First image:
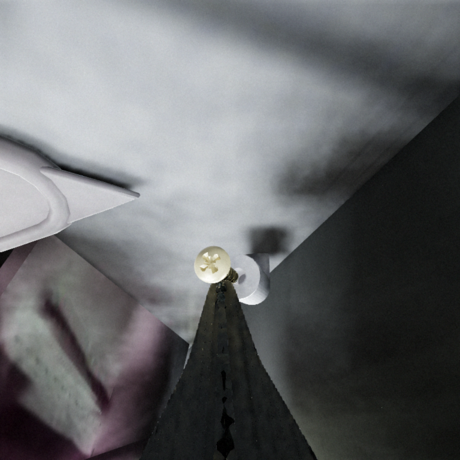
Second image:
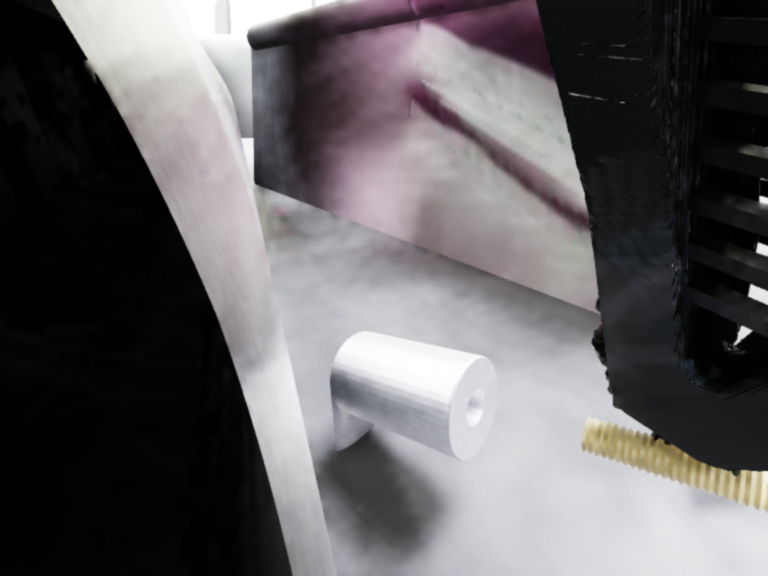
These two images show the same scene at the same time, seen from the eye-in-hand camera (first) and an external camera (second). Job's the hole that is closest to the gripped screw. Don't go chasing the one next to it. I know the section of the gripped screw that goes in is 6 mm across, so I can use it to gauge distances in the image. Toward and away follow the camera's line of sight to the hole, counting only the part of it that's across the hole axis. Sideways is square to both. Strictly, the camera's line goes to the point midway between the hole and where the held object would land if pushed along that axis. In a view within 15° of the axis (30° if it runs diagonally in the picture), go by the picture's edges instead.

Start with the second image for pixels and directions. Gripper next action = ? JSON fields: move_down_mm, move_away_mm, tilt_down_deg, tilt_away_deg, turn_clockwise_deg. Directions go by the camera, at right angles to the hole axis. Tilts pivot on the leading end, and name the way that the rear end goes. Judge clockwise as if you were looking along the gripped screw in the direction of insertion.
{"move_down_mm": 1.4, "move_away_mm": 4.8, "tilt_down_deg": 0, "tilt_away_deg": 1, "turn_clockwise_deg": 0}
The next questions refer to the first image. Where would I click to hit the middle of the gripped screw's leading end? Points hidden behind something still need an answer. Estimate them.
[231, 276]
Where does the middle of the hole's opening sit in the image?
[237, 276]
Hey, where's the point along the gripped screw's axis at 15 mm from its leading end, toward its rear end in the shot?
[220, 270]
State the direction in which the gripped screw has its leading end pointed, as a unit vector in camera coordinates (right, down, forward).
[0.25, 0.32, 0.91]
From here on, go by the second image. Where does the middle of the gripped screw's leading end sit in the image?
[586, 433]
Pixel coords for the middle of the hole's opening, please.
[475, 407]
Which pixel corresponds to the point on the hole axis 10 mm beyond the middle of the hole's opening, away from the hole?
[521, 422]
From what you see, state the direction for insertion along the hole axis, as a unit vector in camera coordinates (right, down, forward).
[-0.76, -0.08, 0.65]
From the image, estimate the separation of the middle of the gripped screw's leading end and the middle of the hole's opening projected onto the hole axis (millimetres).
22.4
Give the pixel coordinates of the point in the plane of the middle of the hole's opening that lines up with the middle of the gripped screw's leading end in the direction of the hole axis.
[467, 398]
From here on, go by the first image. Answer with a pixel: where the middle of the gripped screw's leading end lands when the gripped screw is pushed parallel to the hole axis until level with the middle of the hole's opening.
[243, 284]
